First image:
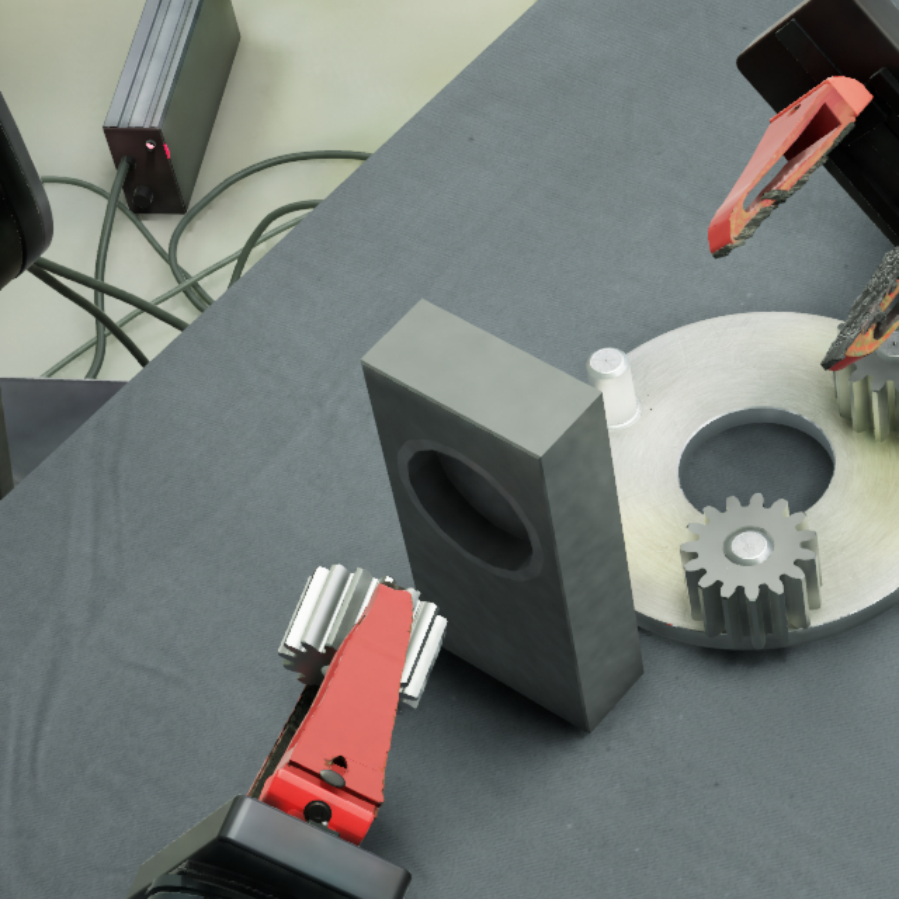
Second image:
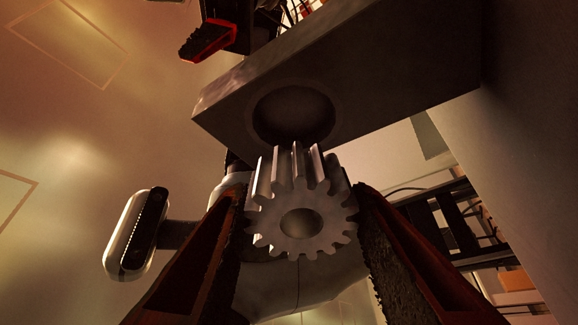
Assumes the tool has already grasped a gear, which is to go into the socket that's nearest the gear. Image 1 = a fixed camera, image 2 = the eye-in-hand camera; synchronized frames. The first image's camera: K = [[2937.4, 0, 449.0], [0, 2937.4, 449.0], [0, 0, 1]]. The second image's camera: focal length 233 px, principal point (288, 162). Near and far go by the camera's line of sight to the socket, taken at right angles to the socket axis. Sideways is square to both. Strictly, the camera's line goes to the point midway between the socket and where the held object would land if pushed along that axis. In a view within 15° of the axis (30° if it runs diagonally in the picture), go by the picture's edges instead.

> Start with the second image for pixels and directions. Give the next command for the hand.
Tilt the gear's tail end 20° away from the camera, pivoting on its leading end. Then push it straight in.
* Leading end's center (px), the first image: (379, 601)
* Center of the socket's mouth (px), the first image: (469, 510)
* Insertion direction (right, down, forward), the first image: [0.63, -0.65, 0.43]
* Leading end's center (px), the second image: (298, 182)
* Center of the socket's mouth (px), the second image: (294, 122)
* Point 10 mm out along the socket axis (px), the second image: (294, 134)
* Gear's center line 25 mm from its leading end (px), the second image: (301, 223)
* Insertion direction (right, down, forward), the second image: [-0.03, -0.78, 0.63]
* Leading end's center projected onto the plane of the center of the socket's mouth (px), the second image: (294, 123)
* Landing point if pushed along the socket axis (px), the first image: (467, 509)
